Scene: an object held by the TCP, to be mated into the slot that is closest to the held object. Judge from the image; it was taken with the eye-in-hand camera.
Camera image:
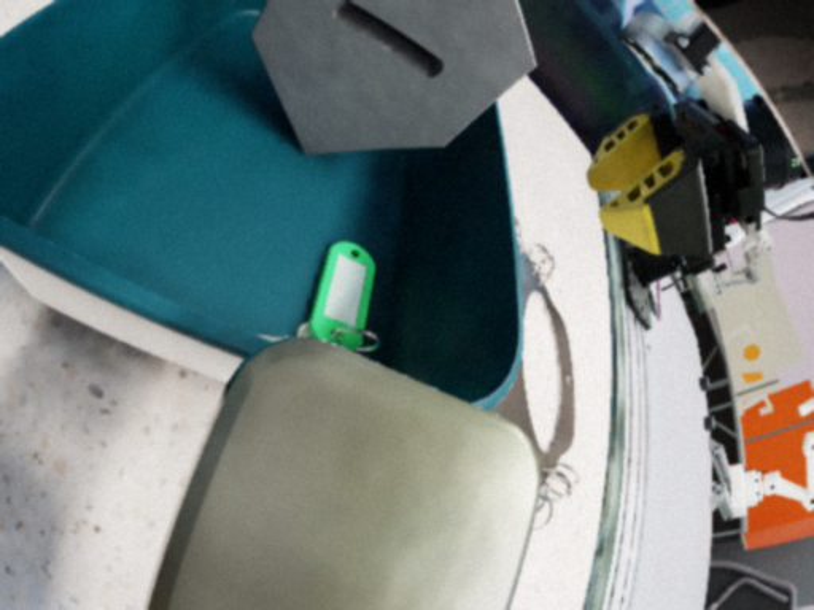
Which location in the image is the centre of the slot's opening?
(389, 38)

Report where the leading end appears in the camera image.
(421, 384)

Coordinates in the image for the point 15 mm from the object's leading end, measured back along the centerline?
(386, 495)

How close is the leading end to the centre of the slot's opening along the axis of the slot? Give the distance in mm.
121.1 mm

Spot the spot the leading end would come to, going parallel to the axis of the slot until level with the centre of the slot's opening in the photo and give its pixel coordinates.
(446, 40)

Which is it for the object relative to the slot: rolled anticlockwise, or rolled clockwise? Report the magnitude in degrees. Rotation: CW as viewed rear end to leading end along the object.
11.7 deg anticlockwise

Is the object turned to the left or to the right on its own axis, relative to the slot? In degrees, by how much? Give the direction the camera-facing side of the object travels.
11.7 deg left

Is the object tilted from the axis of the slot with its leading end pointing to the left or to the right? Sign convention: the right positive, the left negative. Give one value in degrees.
10.9

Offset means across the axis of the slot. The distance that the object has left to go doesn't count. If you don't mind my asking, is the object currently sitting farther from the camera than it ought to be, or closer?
closer

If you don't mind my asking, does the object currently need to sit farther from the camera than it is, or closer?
farther
